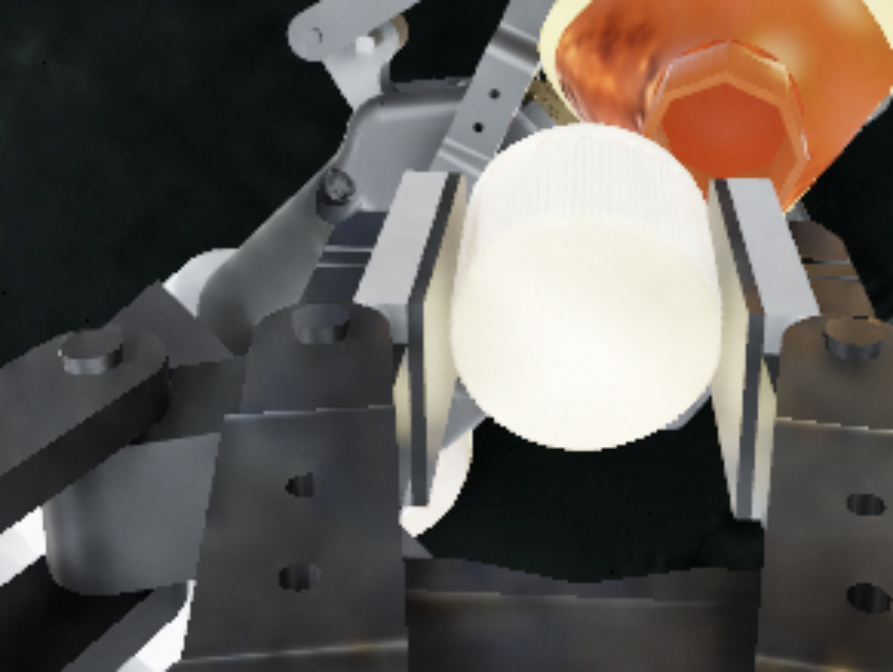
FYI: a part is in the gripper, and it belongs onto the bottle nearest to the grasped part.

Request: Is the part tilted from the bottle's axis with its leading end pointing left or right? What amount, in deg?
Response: Left, 7°
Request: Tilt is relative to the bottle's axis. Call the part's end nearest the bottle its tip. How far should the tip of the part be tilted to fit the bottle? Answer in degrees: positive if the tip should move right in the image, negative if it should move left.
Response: +7°
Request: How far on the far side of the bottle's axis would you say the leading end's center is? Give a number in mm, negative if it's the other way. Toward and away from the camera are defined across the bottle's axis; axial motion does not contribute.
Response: 4
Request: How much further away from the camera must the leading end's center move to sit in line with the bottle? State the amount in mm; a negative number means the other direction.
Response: -4
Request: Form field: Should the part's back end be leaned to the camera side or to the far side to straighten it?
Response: The back end should be leaned 4° to the camera side.
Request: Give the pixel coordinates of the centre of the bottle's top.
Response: x=721, y=155
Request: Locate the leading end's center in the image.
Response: x=588, y=235
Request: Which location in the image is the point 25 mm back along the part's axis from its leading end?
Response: x=586, y=338
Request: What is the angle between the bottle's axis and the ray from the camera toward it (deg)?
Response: 17°
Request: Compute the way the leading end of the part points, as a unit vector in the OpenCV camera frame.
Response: [0.06, -0.36, 0.93]
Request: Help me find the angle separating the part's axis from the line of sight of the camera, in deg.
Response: 26°
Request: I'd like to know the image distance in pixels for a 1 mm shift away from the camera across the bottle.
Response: 6.6
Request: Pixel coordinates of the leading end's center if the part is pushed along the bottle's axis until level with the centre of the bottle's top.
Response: x=613, y=161
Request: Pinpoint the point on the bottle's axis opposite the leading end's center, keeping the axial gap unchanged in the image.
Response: x=715, y=230
